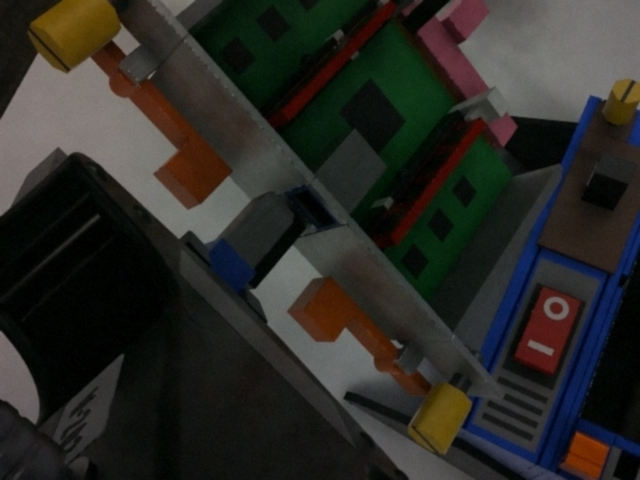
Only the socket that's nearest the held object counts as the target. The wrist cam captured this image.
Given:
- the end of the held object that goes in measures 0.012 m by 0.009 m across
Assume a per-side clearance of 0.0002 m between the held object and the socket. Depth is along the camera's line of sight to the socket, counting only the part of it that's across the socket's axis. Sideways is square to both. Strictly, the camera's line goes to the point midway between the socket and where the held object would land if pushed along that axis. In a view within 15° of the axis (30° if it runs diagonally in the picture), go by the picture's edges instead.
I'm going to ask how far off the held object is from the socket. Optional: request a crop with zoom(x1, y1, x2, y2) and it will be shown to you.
zoom(160, 110, 360, 310)
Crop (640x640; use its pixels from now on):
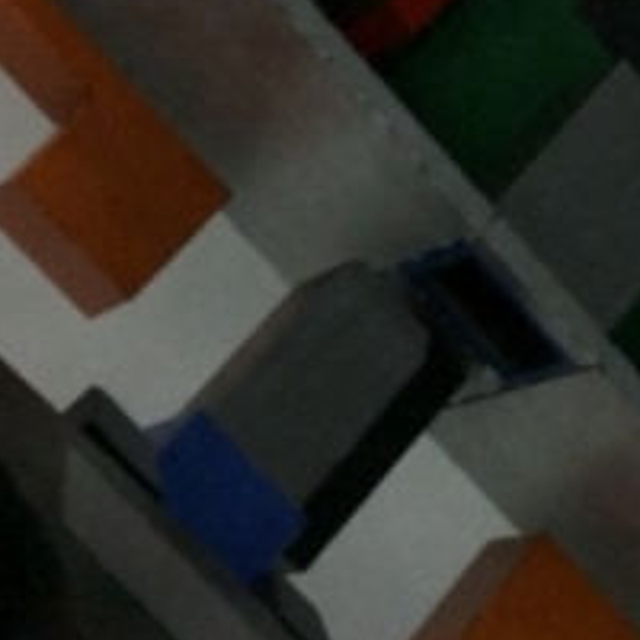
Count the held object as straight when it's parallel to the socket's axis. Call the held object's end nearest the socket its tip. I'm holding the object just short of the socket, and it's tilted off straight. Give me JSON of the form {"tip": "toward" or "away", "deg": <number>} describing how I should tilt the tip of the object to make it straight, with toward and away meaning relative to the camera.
{"tip": "toward", "deg": 2.1}
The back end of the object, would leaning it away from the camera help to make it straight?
Yes
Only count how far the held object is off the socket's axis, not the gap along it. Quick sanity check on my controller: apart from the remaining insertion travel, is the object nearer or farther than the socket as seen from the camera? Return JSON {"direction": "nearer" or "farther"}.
{"direction": "nearer"}
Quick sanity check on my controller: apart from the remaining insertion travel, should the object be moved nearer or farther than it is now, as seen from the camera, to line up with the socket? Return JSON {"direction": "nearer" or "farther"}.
{"direction": "farther"}
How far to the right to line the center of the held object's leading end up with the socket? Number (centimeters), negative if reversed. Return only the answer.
+0.88
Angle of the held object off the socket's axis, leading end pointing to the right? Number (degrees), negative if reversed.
-0.5
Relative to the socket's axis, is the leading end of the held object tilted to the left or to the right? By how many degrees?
Left, 0.5°
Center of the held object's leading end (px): (377,302)
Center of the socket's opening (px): (486,317)
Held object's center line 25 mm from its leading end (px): (212,488)
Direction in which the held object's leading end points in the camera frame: [0.55, -0.68, 0.48]
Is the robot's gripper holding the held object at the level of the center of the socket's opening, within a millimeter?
No
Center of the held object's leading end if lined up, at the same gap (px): (435,377)
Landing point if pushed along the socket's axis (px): (431,242)
